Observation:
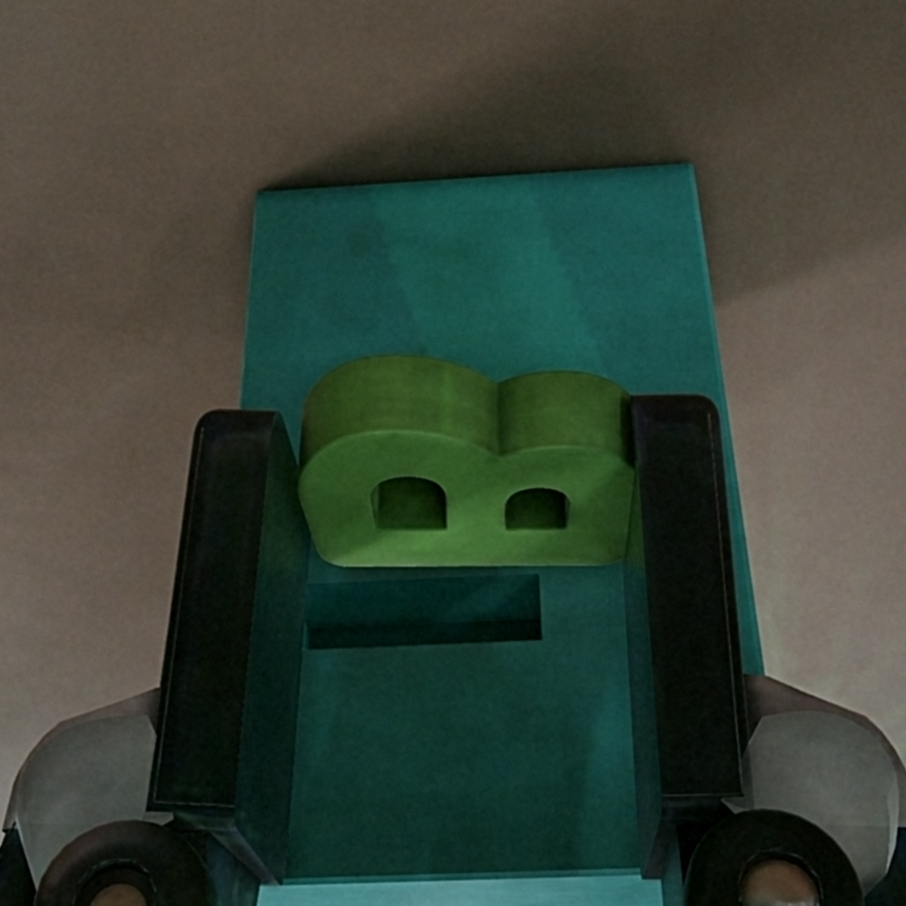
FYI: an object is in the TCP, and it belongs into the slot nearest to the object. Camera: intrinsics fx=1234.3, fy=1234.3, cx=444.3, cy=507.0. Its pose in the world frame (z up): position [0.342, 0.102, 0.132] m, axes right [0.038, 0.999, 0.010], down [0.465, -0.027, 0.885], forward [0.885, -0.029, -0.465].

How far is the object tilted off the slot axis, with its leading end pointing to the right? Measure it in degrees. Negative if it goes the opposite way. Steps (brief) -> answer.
Leading end at [473, 531]
20 mm back along its center line: [473, 423]
If it were straight, that would be at [459, 429]
The difference has a component of 14.4 px to the right
At about 11.43 px/mm, that's 14.4 / 11.43 = 1.3 mm
Its rear end leans asin(1.3 / 20) = 4° that way, so its leading end points to the left
Answer: -4

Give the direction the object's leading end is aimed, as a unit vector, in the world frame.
[1.00, -0.02, 0.03]

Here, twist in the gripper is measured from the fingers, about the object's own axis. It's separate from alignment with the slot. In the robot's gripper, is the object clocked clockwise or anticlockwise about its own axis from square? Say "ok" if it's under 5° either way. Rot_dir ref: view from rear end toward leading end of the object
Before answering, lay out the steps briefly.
Across its leading end, its midline runs from [327, 532] to [620, 530]
Square in the fingers, that would run from [327, 531] to [620, 530]
So it's rolled about 0°
Answer: ok

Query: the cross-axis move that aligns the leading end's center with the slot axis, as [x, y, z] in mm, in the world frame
[0.4, -9.4, -4.4]

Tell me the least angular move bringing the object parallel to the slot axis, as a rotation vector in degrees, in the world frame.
[0, 2, 3]

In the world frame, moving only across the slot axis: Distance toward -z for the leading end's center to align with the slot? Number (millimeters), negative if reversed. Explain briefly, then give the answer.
Move to the right ≈ -8.5 mm, along [-0.04, 0.98, -0.17]
Move further from the camera ≈ 6.0 mm, along [0.01, -0.17, -0.98]
z: -8.5 × -0.17 + 6.0 × -0.98 = -4.4 mm
Answer: 4.4

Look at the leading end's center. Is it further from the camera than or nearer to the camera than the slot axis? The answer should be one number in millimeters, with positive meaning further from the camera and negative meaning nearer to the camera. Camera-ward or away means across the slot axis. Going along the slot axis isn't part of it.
-6.0

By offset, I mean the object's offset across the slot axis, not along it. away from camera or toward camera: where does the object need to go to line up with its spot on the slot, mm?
away from camera, 6.0 mm

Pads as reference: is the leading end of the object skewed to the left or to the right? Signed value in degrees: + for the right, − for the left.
-2

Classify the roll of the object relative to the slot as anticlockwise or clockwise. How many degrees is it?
Clockwise, 1°

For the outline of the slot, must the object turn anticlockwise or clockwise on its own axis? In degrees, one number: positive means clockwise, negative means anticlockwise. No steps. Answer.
-1

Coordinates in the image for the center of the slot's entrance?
[413, 611]

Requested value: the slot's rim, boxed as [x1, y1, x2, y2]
[285, 573, 542, 650]

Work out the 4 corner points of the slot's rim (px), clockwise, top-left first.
[288, 584], [539, 573], [542, 639], [285, 650]

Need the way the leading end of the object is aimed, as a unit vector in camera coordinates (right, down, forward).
[0.02, 0.49, 0.87]

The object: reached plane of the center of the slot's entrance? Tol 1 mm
No

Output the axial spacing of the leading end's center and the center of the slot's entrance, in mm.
30.6 mm

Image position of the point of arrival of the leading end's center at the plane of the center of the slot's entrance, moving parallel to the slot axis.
[488, 641]
